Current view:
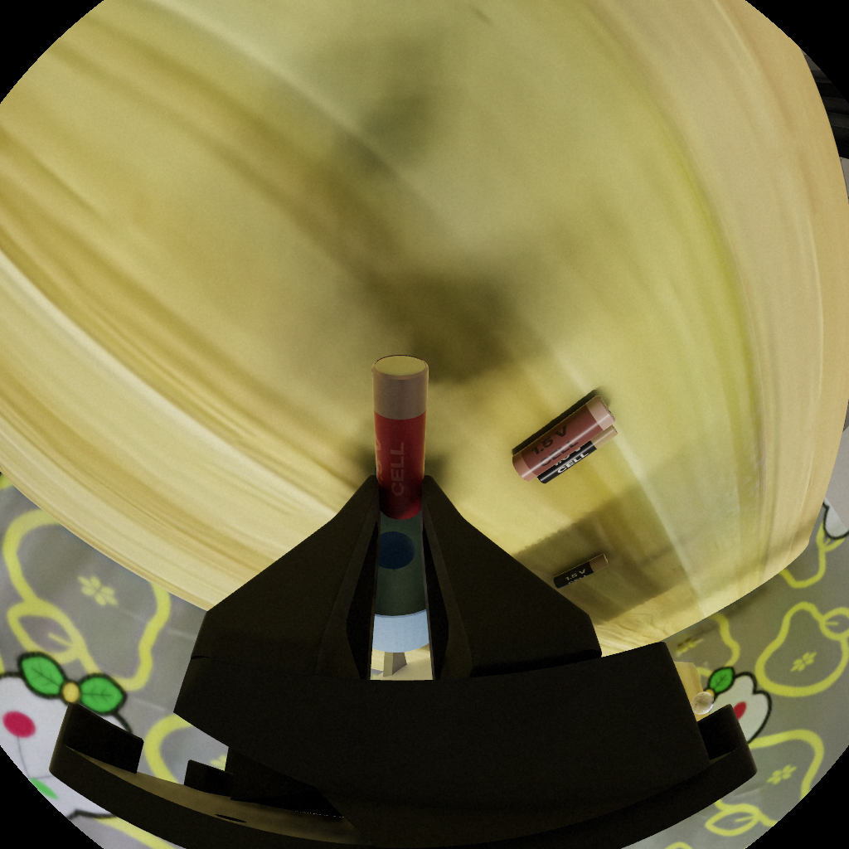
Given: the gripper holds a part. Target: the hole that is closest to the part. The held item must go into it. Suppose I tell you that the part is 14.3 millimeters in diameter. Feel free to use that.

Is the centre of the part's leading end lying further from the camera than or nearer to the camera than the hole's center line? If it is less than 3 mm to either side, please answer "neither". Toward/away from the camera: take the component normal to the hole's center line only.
neither
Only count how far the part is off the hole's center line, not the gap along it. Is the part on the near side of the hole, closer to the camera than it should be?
No
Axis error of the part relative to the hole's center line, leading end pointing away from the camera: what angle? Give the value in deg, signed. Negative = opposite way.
-6
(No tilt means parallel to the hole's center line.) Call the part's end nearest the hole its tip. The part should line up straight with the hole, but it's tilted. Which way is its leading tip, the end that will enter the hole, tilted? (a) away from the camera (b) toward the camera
b
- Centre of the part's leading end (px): [400, 507]
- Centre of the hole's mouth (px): [392, 549]
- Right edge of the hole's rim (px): [415, 549]
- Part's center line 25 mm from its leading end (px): [400, 446]
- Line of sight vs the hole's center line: 32°
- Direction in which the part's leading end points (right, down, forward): [-0.04, 0.84, 0.55]
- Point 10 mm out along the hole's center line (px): [392, 535]
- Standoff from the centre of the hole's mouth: 23.8 mm
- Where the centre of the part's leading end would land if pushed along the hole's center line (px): [400, 545]
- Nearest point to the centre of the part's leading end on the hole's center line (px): [391, 511]
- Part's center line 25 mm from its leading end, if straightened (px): [400, 452]
